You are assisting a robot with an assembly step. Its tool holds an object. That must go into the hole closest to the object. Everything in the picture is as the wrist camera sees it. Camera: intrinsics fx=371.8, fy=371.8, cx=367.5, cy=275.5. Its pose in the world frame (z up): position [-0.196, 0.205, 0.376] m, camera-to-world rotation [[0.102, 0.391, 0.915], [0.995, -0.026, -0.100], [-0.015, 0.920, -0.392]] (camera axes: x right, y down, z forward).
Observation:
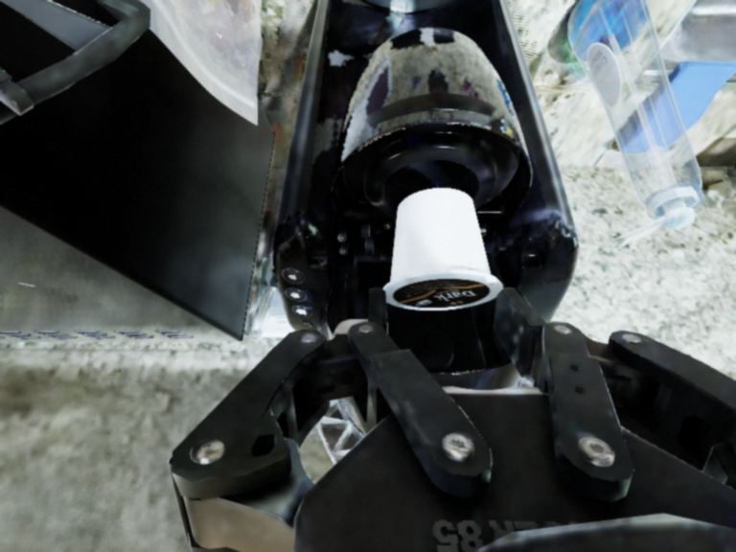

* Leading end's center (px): (434, 209)
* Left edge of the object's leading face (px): (397, 212)
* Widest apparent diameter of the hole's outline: 97 px
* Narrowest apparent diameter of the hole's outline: 57 px
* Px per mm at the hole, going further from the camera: 1.2
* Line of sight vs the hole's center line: 55 degrees
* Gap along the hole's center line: 9.8 mm
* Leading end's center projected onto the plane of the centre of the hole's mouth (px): (433, 192)
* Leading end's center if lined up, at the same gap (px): (430, 209)
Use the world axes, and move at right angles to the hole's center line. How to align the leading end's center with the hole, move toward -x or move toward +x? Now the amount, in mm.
0.0 mm
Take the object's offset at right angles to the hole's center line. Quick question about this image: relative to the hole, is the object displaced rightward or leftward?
It's displaced rightward.
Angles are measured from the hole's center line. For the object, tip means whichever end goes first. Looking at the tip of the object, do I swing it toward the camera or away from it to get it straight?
Away
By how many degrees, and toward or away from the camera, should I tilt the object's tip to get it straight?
3 degrees, away from the camera.
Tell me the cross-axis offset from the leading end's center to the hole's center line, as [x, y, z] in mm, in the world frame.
[0.0, -2.2, 0.0]
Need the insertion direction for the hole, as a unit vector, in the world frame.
[0.00, 0.00, -1.00]
